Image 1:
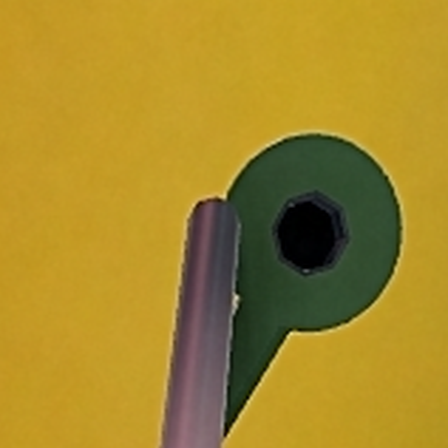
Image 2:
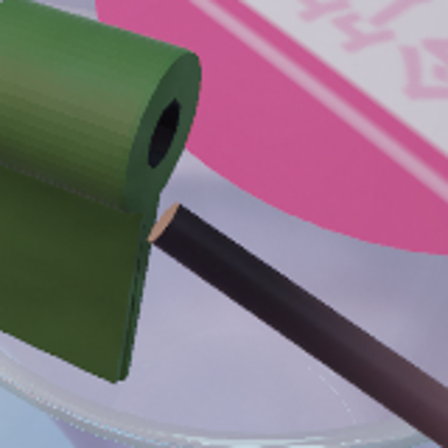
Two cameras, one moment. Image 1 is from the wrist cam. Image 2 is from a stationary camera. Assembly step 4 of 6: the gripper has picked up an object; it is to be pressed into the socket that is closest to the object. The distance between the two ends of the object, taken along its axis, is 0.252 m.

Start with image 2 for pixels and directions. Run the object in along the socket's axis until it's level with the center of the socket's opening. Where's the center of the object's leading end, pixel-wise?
(121, 205)
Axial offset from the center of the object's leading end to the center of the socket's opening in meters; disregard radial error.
0.0043 m
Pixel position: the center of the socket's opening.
(164, 134)
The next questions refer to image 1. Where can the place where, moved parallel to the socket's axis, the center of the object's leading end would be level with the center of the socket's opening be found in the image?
(213, 222)
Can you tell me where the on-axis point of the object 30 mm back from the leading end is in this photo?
(194, 412)
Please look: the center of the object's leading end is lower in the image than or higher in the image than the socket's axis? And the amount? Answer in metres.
Higher, 0.0010 m
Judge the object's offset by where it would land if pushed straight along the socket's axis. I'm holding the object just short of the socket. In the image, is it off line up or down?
up
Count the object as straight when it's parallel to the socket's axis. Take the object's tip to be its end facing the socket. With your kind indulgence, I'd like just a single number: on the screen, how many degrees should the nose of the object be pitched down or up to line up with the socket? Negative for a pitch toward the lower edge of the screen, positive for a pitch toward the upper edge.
-31°
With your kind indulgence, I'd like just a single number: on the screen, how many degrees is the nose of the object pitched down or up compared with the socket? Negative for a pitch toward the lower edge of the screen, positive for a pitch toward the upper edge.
+31°
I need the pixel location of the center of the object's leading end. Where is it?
(214, 221)
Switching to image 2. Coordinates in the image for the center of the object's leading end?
(163, 222)
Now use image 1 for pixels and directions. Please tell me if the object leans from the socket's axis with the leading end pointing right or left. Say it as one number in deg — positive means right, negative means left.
+3
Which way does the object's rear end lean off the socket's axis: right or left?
Left
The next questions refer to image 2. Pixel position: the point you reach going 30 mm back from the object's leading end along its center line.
(428, 406)
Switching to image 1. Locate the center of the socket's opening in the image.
(310, 233)
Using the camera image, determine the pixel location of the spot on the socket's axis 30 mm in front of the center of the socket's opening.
(327, 228)
